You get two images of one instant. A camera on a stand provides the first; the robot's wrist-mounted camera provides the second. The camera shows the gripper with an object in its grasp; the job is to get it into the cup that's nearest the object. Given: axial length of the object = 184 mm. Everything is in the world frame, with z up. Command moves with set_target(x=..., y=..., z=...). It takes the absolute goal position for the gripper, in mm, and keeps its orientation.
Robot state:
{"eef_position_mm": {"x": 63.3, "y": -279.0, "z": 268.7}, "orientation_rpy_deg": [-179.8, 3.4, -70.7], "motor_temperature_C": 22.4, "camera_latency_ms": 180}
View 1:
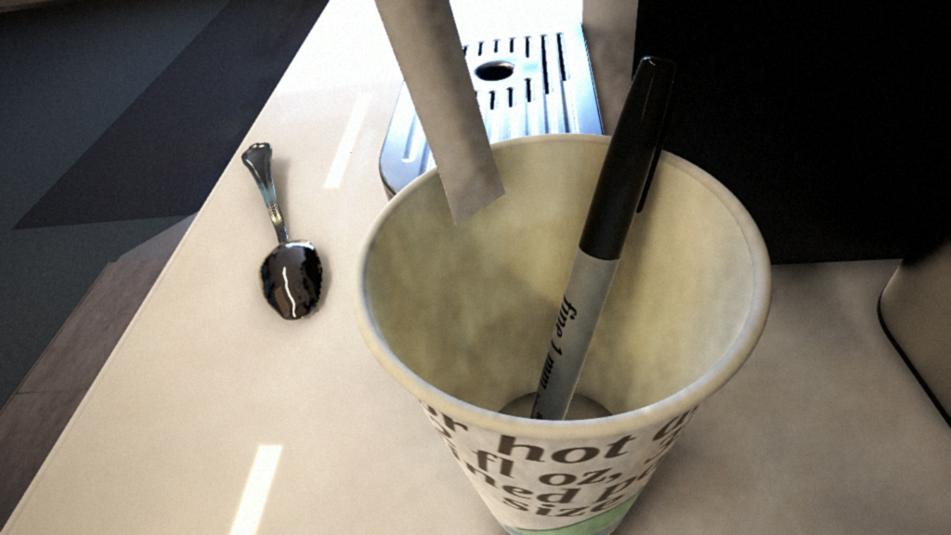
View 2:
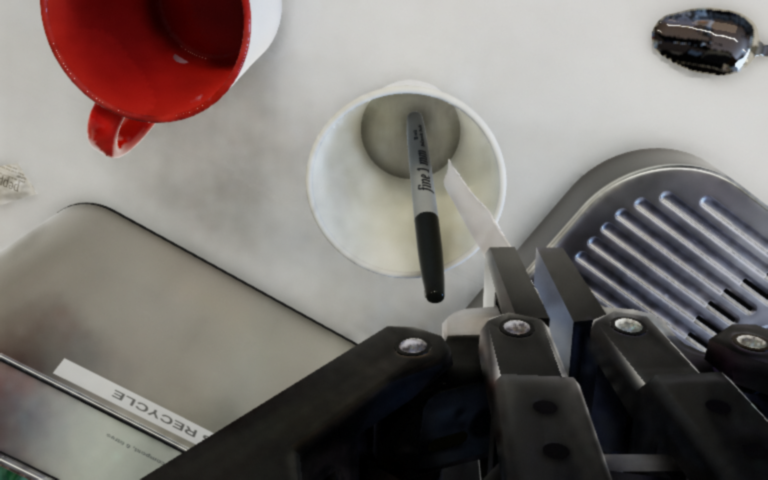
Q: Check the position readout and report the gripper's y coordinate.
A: -279.0
